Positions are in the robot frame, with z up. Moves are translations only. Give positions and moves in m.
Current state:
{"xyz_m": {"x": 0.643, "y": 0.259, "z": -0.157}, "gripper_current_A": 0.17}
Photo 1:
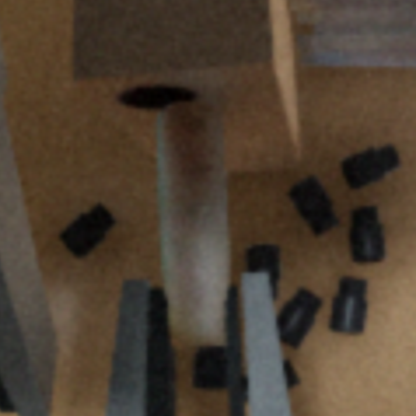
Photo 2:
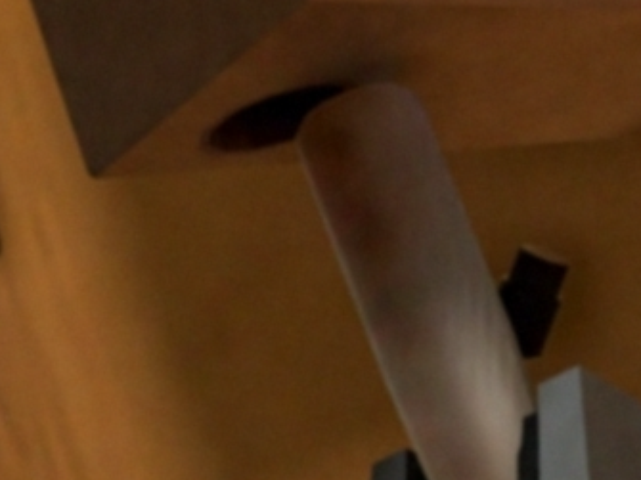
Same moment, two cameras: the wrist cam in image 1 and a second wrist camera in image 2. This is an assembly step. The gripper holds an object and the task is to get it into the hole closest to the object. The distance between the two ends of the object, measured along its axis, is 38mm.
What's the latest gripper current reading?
0.17 A
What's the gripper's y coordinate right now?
0.259
